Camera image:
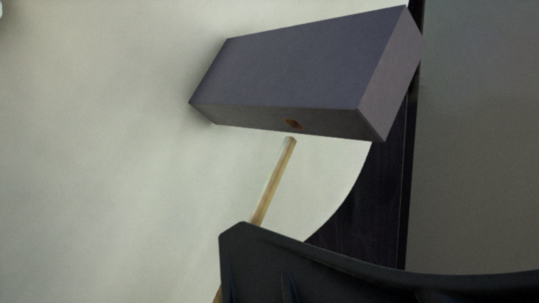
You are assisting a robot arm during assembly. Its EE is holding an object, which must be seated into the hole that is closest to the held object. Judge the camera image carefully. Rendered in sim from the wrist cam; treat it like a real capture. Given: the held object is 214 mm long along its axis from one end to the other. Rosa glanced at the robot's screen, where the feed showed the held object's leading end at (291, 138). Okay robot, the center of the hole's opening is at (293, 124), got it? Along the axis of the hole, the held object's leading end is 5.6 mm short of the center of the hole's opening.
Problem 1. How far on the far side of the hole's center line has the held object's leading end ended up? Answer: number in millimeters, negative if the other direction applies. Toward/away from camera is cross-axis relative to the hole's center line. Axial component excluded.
1.8
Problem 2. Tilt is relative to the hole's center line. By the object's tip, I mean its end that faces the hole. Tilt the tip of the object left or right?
Right
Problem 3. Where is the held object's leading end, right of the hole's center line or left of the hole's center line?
right
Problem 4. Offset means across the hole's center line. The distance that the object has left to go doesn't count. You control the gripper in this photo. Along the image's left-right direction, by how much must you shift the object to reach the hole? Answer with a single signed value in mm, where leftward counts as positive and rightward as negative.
+1.8 mm
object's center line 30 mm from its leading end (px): (263, 203)
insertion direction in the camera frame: [0.45, -0.86, 0.26]
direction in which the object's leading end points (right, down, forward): [0.39, -0.86, 0.33]
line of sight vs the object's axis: 68 deg
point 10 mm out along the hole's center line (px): (283, 144)
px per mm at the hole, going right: 2.4
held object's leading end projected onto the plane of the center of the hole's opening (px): (297, 127)
